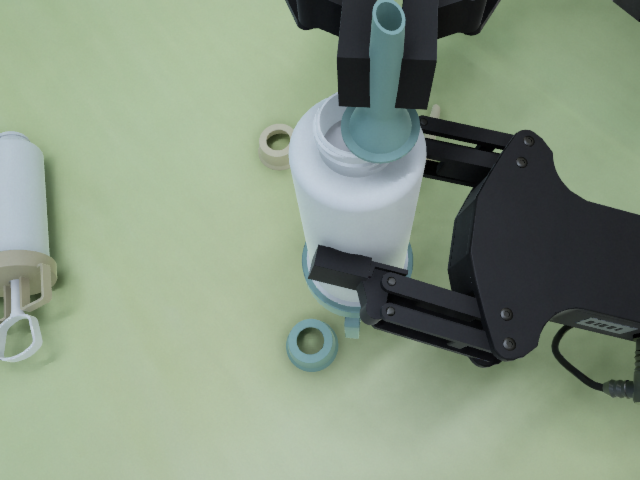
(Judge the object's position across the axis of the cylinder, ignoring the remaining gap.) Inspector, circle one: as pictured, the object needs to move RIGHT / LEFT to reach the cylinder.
Left
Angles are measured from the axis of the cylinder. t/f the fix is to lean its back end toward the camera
false
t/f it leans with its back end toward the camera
true
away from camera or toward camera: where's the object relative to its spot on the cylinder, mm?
toward camera, 4 mm
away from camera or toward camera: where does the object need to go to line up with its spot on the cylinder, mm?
away from camera, 4 mm
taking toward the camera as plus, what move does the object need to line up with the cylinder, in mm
-4 mm
